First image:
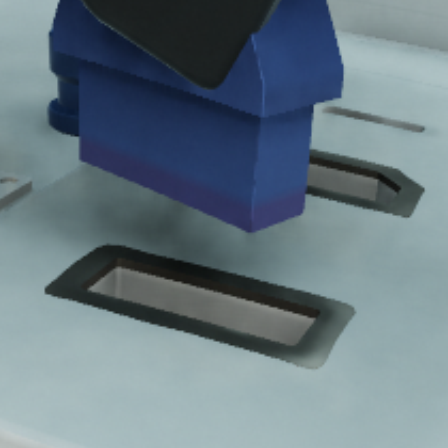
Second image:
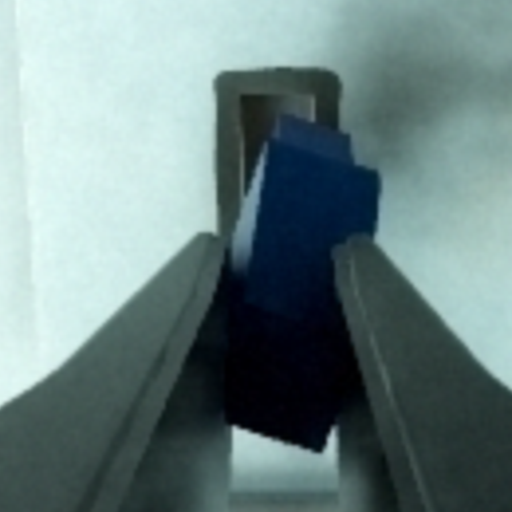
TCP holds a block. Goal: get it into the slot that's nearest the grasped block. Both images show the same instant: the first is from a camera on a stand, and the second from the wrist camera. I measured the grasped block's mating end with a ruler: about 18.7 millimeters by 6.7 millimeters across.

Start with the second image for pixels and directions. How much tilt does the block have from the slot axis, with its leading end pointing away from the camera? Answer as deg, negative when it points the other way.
-1
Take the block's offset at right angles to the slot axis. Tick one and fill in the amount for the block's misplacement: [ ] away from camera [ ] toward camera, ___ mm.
Toward camera, 1.9 mm
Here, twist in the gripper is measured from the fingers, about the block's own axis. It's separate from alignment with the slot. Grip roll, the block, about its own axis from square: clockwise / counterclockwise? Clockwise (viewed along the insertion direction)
Clockwise
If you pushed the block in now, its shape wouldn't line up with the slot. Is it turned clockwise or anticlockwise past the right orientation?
It's turned clockwise past it.
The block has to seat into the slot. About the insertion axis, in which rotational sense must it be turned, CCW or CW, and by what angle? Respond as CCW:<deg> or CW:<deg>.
CCW:19
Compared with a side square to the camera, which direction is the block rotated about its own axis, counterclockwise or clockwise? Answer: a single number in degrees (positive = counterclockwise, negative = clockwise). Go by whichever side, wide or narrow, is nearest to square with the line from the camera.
-17
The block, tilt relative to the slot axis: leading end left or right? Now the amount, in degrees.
Right, 1°
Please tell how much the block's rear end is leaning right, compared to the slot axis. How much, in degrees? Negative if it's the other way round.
-1
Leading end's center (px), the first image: (187, 185)
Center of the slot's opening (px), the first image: (199, 298)
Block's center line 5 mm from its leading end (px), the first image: (190, 126)
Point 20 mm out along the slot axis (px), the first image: (212, 63)
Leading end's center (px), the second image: (284, 213)
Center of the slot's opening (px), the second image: (278, 187)
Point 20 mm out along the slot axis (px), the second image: (280, 291)
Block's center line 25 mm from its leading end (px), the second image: (282, 374)
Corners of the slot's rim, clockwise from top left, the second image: (237, 93), (315, 92), (318, 278), (243, 279)
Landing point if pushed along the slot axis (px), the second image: (283, 169)
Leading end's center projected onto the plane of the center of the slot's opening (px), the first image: (181, 290)
